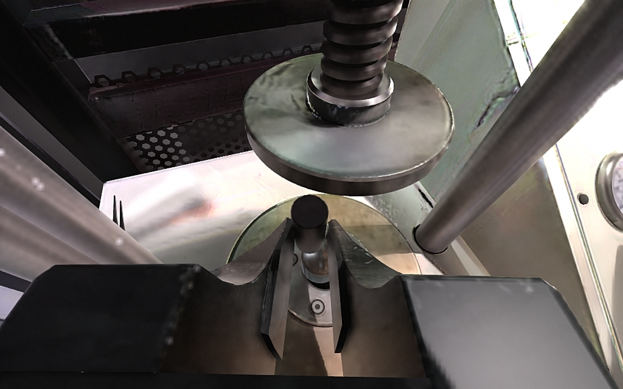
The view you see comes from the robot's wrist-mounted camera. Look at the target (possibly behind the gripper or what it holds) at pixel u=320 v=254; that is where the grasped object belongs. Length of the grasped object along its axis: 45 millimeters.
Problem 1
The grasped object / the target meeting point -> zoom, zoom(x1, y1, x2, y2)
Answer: zoom(250, 180, 380, 310)
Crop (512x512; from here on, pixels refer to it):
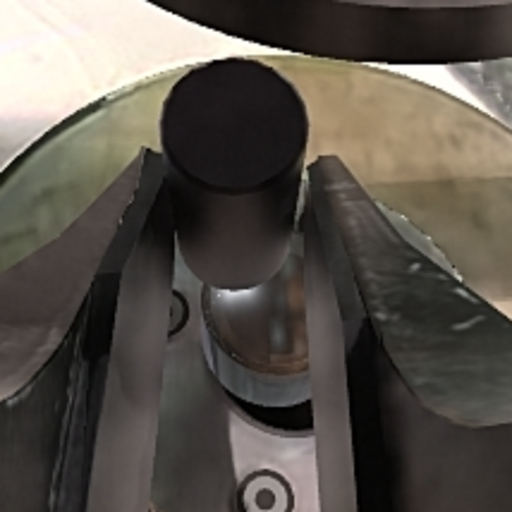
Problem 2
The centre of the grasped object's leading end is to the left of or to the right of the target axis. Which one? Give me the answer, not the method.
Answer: left
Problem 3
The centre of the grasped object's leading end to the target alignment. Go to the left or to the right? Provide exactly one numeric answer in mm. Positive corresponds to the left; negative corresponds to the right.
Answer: -7.5
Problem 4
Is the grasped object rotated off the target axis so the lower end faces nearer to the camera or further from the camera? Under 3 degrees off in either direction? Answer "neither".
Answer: further
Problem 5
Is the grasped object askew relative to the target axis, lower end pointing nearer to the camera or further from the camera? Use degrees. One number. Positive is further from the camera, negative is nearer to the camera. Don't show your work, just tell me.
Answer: +9
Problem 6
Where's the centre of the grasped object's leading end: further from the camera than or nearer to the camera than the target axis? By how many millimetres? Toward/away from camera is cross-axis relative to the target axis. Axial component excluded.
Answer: 7.4 mm further
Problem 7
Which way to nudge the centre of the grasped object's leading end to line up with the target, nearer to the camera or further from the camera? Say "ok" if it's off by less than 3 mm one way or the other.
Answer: nearer
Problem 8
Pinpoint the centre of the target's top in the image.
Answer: (278, 294)
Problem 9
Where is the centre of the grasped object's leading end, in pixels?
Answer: (234, 235)
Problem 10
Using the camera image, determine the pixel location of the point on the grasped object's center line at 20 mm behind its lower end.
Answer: (234, 193)
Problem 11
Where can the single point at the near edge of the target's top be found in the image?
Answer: (274, 371)
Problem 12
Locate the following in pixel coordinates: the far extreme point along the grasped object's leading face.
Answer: (238, 181)
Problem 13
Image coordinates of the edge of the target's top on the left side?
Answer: (201, 289)
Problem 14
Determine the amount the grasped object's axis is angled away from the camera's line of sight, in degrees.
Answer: 17
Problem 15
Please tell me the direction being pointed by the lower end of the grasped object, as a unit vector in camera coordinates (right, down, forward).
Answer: [0.00, 0.46, 0.89]
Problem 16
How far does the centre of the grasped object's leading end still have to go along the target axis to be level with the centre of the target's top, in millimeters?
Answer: 4.3 mm
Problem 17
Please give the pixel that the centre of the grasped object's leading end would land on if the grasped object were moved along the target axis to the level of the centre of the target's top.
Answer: (234, 247)
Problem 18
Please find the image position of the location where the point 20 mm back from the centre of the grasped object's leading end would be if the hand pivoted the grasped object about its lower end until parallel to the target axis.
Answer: (235, 172)
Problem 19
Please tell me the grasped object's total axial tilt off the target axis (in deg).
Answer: 9
